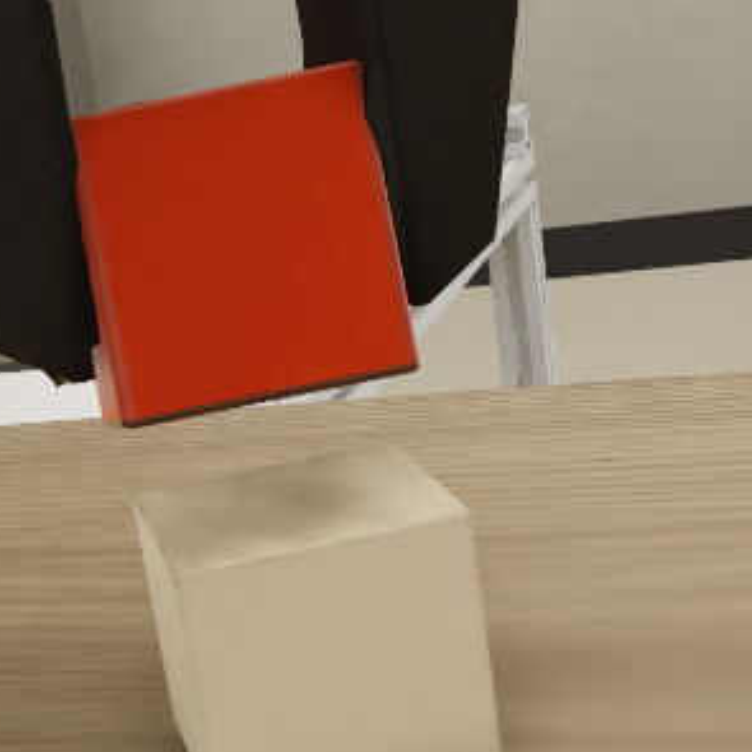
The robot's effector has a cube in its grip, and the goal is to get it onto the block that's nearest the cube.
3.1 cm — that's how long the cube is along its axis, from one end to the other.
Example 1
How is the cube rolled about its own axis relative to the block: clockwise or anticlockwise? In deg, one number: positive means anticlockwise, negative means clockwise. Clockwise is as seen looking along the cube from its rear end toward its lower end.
-1
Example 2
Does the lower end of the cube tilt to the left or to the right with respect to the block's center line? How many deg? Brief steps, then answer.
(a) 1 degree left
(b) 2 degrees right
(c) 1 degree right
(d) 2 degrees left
Lower end at (252, 402)
30 mm back along its center line: (196, 118)
If it were straight, that would be at (206, 115)
The difference has a component of 10.8 px to the left
At about 9.96 px/mm, that's 10.8 / 9.96 = 1.1 mm
Its rear end leans asin(1.1 / 30) = 2° that way, so its lower end points to the right
=> b
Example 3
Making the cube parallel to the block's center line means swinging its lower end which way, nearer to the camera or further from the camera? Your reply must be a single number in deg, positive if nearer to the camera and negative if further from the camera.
-14
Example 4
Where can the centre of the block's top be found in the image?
(289, 500)
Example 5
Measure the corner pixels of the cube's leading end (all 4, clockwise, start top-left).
(103, 430), (362, 377), (425, 370), (124, 431)
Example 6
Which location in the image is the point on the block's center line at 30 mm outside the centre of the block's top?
(246, 222)
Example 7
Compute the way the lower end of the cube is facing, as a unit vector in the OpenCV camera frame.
[0.20, 0.98, 0.04]
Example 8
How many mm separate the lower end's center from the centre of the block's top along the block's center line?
11.3 mm
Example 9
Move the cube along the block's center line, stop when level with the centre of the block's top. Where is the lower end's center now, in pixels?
(268, 504)
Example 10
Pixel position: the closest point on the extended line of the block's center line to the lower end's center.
(273, 398)
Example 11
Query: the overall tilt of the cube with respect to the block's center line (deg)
14
